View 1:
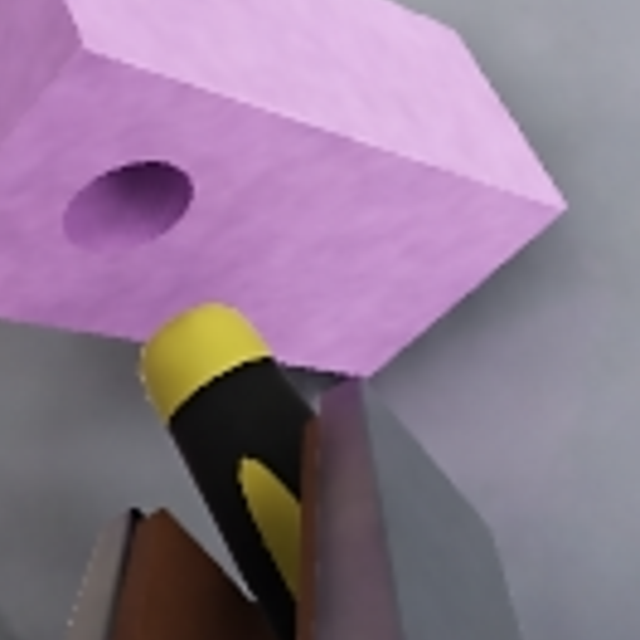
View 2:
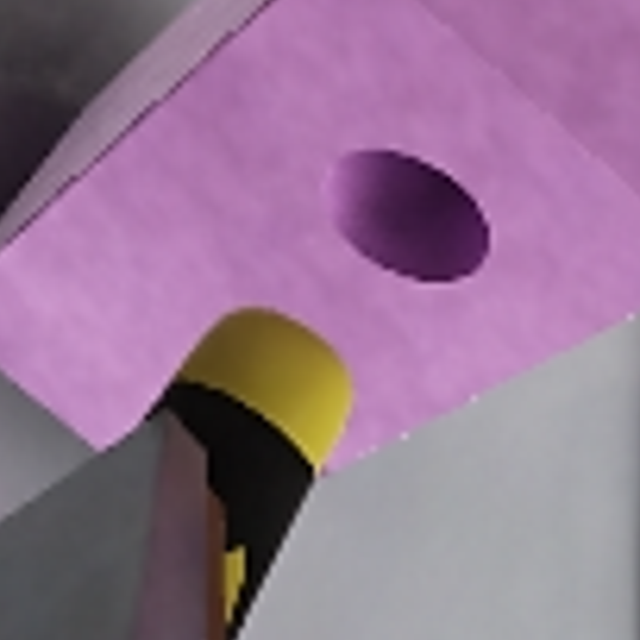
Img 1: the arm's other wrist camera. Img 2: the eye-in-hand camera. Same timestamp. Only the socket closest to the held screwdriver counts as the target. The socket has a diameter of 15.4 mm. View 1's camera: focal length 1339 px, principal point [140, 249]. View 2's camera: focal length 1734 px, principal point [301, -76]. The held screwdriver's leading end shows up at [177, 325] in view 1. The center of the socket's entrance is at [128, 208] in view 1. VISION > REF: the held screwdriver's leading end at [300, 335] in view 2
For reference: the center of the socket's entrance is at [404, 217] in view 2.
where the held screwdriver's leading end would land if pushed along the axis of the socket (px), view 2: [367, 214]
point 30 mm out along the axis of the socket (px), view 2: [254, 500]

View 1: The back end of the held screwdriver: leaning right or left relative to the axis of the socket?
right

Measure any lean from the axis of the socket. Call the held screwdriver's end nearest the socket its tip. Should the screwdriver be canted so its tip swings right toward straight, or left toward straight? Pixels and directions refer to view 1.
Right

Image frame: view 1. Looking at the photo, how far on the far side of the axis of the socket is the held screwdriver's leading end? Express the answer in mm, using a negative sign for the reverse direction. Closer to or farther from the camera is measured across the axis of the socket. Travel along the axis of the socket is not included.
3.6

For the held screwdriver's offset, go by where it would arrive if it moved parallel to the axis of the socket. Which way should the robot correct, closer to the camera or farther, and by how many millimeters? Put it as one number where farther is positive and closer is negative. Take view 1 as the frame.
-3.6 mm
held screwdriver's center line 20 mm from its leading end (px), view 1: [276, 481]

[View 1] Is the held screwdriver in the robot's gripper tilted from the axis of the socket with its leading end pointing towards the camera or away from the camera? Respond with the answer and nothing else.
towards

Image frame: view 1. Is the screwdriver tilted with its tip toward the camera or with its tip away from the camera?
It's tilted 10° with its tip toward the camera.
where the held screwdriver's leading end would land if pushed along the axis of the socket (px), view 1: [137, 225]
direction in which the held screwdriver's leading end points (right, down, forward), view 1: [-0.49, -0.77, 0.40]
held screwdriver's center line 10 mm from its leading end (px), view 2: [235, 440]
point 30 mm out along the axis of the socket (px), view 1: [220, 437]
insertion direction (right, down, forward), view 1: [-0.31, -0.77, 0.56]

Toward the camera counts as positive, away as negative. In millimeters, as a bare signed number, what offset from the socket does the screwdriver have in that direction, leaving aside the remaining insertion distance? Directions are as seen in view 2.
-2.2

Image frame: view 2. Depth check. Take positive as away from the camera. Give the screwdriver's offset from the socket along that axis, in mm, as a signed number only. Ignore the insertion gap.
+2.2
